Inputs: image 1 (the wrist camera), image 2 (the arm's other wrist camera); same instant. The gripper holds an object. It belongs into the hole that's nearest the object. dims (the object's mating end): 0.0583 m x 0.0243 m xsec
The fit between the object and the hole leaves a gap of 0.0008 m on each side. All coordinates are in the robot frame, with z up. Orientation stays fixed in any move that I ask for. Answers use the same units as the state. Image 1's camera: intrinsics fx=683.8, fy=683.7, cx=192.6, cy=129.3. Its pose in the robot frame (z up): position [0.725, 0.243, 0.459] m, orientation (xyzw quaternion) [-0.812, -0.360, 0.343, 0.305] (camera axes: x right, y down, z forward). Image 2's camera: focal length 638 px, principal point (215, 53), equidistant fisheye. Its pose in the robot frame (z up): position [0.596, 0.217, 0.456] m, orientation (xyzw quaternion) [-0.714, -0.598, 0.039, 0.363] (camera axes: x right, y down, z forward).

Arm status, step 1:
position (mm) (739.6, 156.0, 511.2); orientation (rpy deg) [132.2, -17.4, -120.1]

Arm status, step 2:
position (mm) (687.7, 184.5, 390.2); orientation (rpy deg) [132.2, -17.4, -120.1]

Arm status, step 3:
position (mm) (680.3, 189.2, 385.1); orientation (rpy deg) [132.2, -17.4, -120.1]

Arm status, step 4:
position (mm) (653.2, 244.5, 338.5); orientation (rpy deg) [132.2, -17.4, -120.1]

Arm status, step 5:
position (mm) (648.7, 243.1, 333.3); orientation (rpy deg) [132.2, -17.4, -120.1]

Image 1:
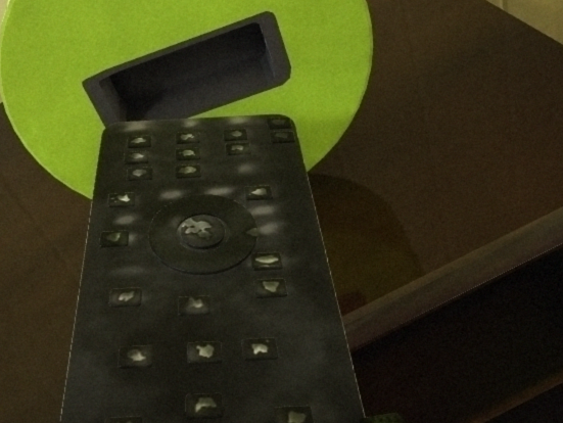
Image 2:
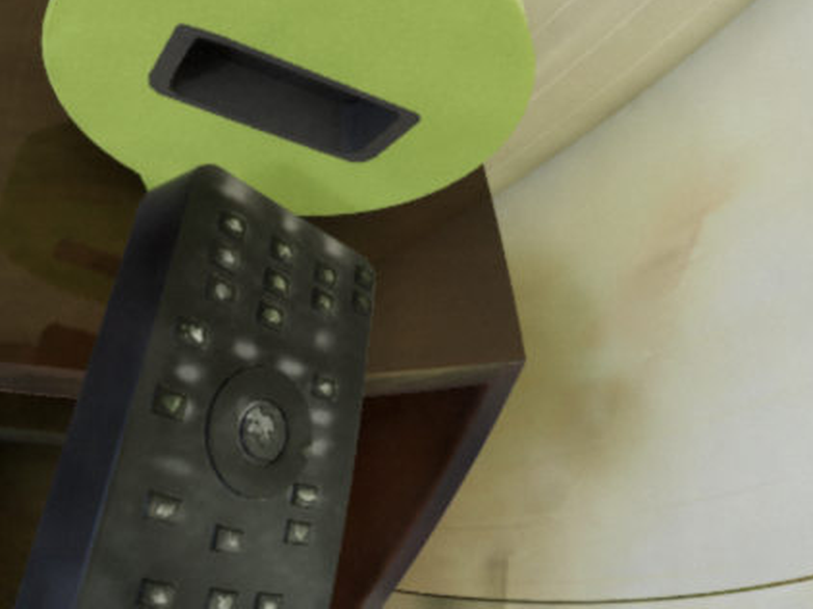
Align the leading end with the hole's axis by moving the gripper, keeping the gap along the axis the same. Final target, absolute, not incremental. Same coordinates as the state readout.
(649.1, 243.8, 334.6)
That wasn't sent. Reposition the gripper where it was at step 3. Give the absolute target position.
(680.3, 189.2, 385.1)
